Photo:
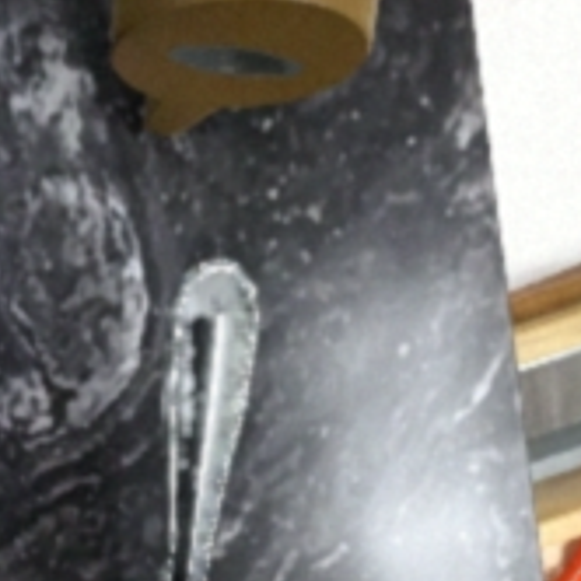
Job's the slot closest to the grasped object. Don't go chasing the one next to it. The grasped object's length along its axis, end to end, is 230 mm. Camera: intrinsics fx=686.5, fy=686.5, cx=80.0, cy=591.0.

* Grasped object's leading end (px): (220, 257)
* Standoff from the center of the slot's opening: 32.5 mm
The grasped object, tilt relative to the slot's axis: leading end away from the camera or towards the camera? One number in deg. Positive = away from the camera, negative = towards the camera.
-3
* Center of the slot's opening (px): (236, 62)
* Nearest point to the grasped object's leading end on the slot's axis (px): (218, 255)
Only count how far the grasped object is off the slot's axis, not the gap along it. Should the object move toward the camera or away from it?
toward
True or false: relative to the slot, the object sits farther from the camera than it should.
True
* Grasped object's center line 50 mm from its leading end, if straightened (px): (198, 501)
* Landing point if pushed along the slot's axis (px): (237, 67)
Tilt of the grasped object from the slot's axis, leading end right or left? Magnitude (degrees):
Right, 1 degree
